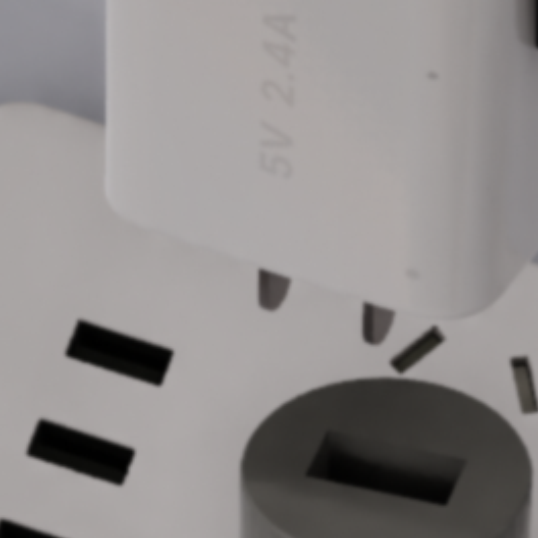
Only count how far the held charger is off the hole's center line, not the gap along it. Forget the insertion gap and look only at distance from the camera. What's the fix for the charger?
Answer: Move it toward the camera.
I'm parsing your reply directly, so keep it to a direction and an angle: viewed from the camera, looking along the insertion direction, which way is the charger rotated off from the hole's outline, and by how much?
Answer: clockwise 9°
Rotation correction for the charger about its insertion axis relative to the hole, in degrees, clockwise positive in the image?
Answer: -9
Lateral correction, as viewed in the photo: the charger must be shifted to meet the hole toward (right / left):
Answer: Right
